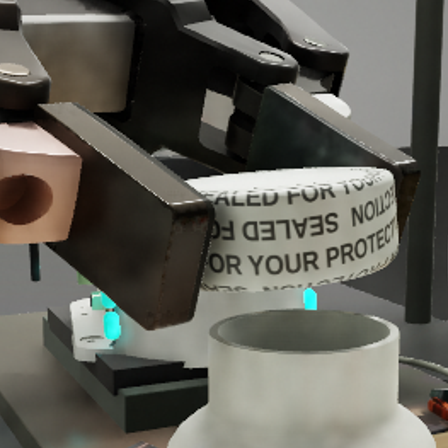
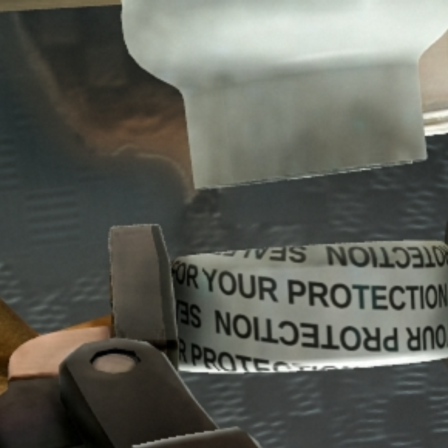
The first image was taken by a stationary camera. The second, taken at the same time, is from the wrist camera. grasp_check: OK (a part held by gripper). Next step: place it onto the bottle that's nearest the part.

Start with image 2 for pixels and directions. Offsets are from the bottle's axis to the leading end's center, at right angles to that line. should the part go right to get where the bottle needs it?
yes
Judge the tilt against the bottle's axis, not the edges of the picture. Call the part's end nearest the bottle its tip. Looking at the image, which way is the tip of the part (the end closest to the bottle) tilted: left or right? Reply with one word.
right
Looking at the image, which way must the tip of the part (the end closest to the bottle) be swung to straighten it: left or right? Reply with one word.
left
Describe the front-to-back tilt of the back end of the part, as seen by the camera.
Leaning toward the camera
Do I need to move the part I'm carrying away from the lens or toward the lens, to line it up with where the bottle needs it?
I need to move it away from the lens.
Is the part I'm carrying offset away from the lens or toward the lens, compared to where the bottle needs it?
It's offset toward the lens.
